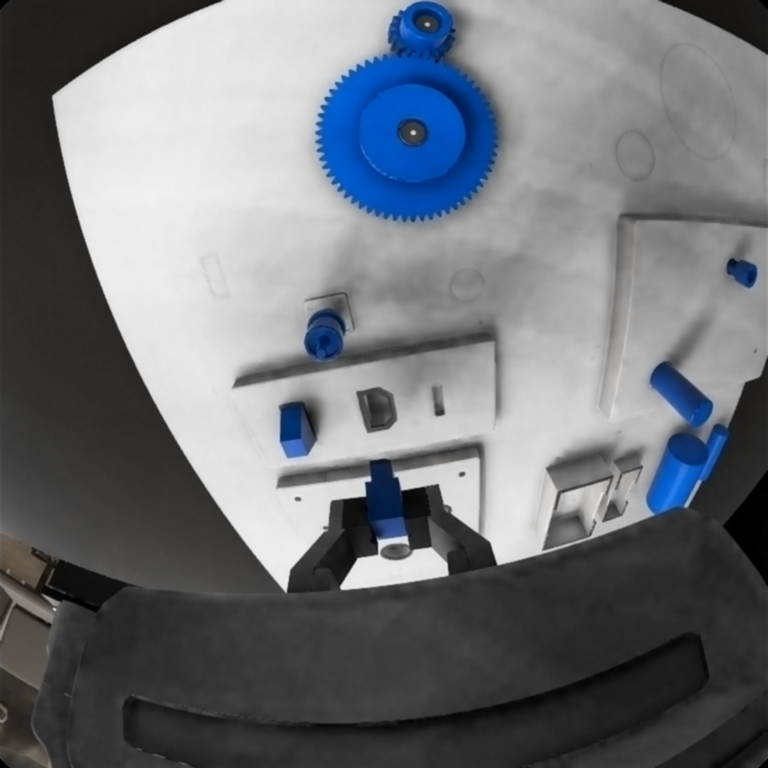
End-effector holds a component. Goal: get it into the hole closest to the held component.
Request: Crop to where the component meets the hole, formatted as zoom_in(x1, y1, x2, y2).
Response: zoom_in(280, 350, 490, 560)
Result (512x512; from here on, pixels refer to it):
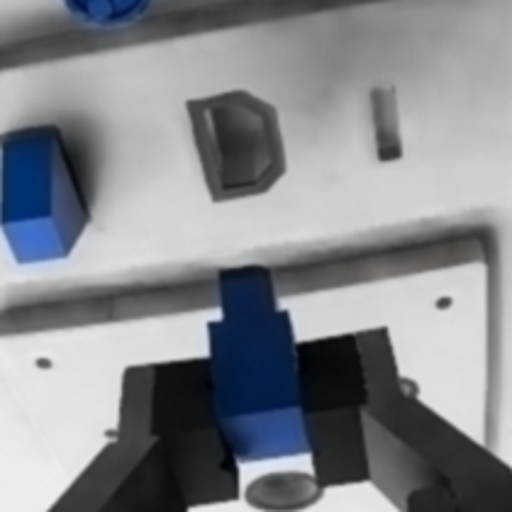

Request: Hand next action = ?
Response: Swing the component's rear end 2 deg left and 15 deg towards the camera, pivoting on its leading end. Move the component 9.4 mm towards the camera. Then slide it straight in.

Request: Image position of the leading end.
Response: [251, 290]

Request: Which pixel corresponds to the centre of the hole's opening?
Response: [239, 147]

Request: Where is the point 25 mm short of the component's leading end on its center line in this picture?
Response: [267, 431]

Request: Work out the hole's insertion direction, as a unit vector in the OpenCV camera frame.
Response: [-0.06, -0.53, 0.85]

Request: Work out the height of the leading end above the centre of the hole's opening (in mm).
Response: 27.4 mm

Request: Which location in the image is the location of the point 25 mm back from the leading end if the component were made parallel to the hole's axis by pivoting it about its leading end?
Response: [260, 411]

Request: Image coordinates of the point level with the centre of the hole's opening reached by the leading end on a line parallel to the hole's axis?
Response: [243, 187]
